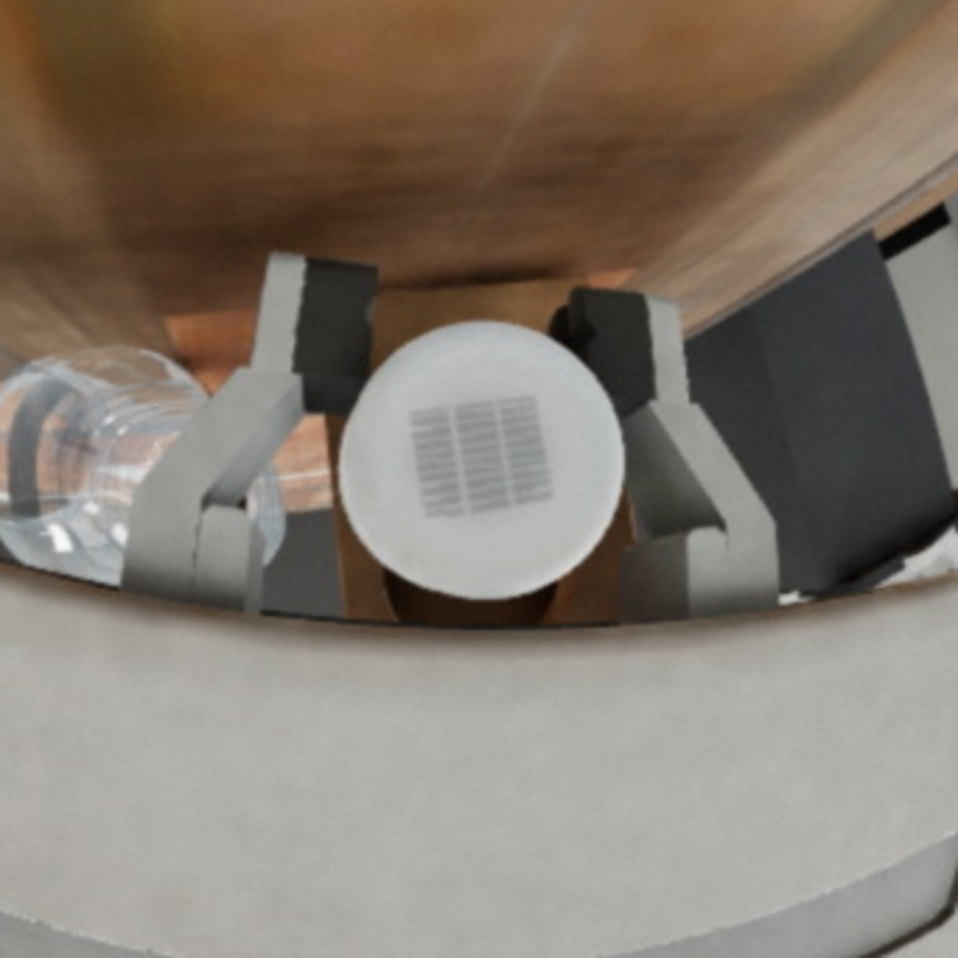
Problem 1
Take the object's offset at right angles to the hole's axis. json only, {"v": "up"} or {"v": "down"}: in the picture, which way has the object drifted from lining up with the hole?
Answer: {"v": "up"}
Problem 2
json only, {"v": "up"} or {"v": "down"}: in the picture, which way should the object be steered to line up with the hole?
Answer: {"v": "down"}
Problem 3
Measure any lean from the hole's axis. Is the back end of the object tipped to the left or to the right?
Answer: right
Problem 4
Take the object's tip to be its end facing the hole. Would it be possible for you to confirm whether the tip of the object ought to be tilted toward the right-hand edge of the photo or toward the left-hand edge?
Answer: It ought to be tilted toward the right-hand edge.
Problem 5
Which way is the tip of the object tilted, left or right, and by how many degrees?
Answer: Left, 4.0 degrees
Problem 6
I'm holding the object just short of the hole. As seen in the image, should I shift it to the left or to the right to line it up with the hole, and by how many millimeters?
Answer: To the right, 7.7 mm
